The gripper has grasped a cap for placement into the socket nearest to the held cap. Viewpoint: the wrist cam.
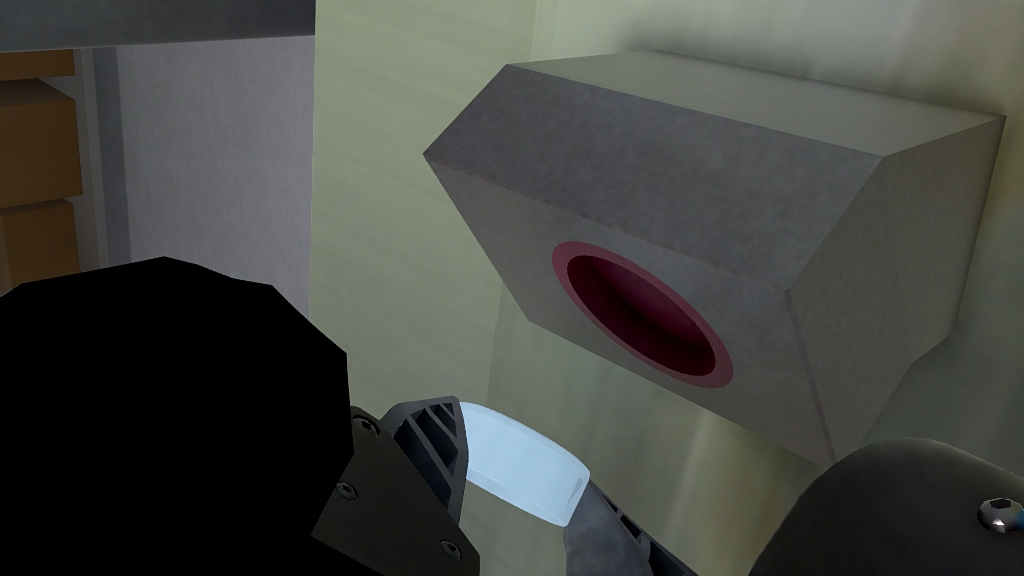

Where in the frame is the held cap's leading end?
(524, 436)
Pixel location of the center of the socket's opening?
(638, 317)
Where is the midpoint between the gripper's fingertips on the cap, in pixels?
(513, 443)
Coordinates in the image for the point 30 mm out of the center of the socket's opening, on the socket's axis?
(549, 432)
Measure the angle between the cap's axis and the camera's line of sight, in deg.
82°
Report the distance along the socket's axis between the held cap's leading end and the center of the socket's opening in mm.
30.4 mm
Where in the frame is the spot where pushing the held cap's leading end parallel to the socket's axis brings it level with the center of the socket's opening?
(608, 329)
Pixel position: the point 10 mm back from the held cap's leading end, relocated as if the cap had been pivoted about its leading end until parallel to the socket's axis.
(494, 473)
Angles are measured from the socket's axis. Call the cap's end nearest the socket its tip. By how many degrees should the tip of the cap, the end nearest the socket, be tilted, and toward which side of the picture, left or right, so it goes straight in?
10° to the right
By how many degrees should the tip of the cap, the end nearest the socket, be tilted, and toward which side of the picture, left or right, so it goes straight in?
10° to the right
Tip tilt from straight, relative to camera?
2° toward the camera.
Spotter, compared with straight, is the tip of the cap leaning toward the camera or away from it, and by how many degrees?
Toward the camera, 2°
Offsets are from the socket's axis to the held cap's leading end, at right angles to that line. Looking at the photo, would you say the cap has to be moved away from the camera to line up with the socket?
No
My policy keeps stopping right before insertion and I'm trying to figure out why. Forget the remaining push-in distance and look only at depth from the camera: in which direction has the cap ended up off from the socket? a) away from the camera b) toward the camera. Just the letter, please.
a
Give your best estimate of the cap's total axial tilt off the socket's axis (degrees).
11°
